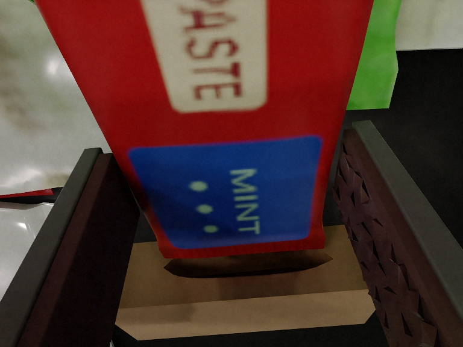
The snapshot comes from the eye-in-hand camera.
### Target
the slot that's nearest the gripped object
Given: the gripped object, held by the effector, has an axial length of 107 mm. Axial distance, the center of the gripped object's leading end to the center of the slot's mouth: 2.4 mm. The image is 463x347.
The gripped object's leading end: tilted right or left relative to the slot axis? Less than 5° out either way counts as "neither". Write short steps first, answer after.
Leading end at (243, 253)
50 mm back along its center line: (221, 132)
If it were straight, that would be at (223, 135)
The difference has a component of 1.7 px left
At about 5.47 px/mm, that's 1.7 / 5.47 = 0.3 mm
Its tail end leans asin(0.3 / 50) = 0° that way
Final answer: neither

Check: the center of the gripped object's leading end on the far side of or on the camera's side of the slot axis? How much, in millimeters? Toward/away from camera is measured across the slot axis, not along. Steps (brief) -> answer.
Leading end at (243, 253), slot at (246, 262)
Gap along the axis ≈ 2.4 mm
Pushed straight in, it lands at (243, 256)
Its miss has a component of 6.1 px away from the camera
Scale that way ≈ 3.11 px/mm
Offset = 6.1 / 3.11 = 2.0 mm
Final answer: Far side, 2.0 mm

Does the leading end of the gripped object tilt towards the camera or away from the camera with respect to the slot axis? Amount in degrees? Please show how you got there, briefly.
Leading end at (243, 253)
50 mm back along its center line: (221, 132)
If it were straight, that would be at (223, 135)
The difference has a component of 2.5 px away from the camera
At about 3.84 px/mm, that's 2.5 / 3.84 = 0.7 mm
Its tail end leans asin(0.7 / 50) = 1° that way, so its leading end points towards the camera
Final answer: Towards, 1°
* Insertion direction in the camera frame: [0.10, 0.62, 0.78]
